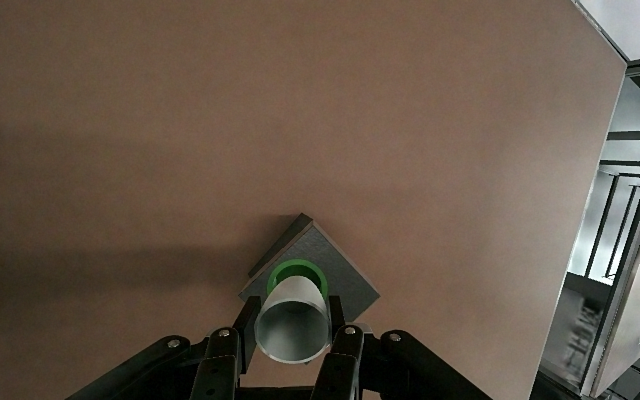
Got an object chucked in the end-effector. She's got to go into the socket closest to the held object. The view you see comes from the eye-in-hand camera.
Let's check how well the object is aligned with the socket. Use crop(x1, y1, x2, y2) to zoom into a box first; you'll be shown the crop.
crop(220, 190, 380, 350)
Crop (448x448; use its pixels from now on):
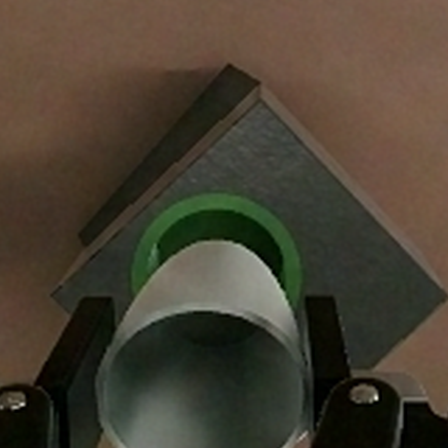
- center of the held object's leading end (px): [216, 287]
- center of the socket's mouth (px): [216, 277]
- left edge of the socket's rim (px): [147, 266]
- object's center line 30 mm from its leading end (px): [206, 375]
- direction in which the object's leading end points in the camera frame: [-0.02, -0.24, 0.97]
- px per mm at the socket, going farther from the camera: 3.3
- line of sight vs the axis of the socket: 22°
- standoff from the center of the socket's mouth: 36.5 mm
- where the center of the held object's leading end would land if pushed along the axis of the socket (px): [224, 238]
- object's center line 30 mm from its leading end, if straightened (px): [205, 347]

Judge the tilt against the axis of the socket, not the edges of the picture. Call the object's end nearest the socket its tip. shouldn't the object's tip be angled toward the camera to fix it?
no

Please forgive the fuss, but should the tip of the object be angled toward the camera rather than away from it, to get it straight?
No

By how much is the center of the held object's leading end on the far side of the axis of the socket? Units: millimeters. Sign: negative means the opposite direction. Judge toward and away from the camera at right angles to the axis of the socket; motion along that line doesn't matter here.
-12.1

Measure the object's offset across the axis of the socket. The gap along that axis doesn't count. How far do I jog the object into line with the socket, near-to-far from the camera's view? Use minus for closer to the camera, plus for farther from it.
+12.1 mm

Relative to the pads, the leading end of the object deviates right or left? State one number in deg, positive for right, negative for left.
0

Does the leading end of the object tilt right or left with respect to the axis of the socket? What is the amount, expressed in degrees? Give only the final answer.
left, 2°

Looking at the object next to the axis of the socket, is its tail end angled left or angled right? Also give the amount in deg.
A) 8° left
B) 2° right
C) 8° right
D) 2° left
B
